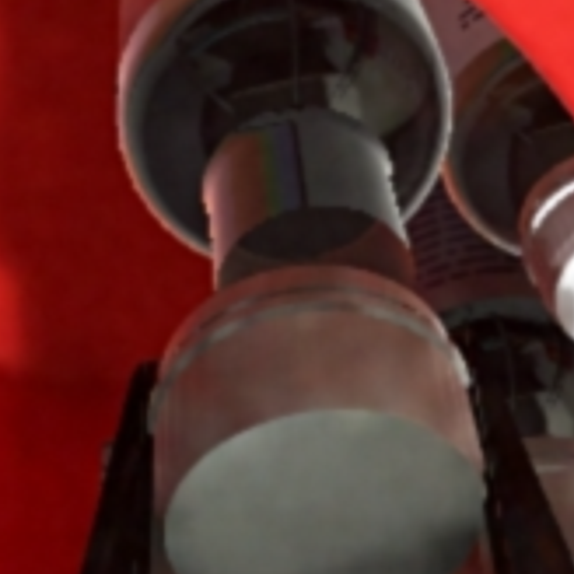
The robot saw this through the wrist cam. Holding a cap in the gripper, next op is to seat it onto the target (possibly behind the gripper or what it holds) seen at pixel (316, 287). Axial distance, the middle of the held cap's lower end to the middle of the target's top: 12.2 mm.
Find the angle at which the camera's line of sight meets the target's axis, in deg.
42

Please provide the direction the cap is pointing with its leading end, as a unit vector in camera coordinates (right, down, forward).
[-0.08, -0.46, 0.89]

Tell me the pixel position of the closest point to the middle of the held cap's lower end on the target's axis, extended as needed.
(331, 376)

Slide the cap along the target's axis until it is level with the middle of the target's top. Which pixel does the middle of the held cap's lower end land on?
(293, 286)

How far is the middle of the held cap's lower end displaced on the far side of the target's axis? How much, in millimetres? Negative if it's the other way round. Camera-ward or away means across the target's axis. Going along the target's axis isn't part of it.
-0.5
